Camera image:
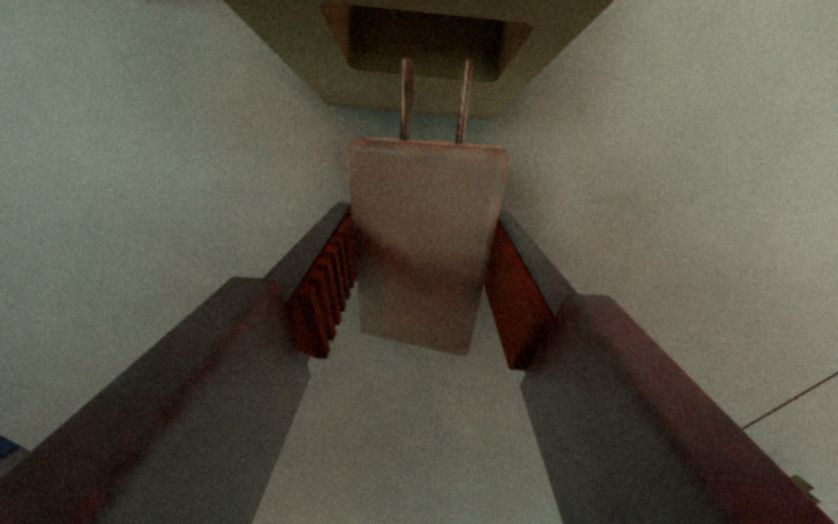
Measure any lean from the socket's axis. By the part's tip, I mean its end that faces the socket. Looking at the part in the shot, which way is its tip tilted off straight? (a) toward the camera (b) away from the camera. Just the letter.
a
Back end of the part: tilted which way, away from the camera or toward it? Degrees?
Away from the camera, 12°
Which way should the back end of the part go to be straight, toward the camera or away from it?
Toward the camera, by 12°.
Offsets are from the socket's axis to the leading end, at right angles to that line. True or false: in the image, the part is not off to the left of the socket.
True
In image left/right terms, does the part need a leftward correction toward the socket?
Yes
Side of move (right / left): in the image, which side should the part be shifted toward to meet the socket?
Left
